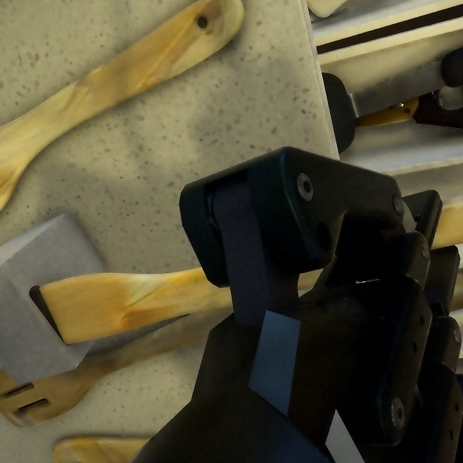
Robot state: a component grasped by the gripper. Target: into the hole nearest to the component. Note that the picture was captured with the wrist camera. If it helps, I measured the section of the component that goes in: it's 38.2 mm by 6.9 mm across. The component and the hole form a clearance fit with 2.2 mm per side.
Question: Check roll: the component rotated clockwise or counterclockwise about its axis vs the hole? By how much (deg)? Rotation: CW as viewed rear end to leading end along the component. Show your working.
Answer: Across its leading end, its midline runs from (40, 286) to (67, 344)
Matched to the hole, that would run from (35, 289) to (71, 340)
So it's rolled about 13° clockwise
=> 13° clockwise

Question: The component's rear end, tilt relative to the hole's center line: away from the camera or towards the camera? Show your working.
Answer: If it were straight, the component would be seen about 46° from end-on
It's seen about 38° from end-on
Its rear end leans 46 - 38 = 8° towards the camera, so its leading end points away from the camera
=> towards

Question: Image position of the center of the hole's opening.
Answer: (53, 316)

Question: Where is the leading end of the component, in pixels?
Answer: (53, 315)

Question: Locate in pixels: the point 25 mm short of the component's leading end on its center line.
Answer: (82, 308)

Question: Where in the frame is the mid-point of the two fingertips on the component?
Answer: (421, 229)

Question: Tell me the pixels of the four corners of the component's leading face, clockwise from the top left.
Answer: (36, 287), (43, 284), (70, 341), (64, 346)

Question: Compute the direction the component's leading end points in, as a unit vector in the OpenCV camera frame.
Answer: [-0.83, 0.22, 0.52]

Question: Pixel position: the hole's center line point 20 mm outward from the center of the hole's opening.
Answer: (78, 307)

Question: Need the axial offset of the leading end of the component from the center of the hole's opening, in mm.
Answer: 0.7

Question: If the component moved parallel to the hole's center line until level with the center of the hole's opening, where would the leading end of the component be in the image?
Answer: (53, 315)

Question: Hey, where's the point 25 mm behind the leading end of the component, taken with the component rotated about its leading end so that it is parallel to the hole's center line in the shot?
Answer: (86, 304)
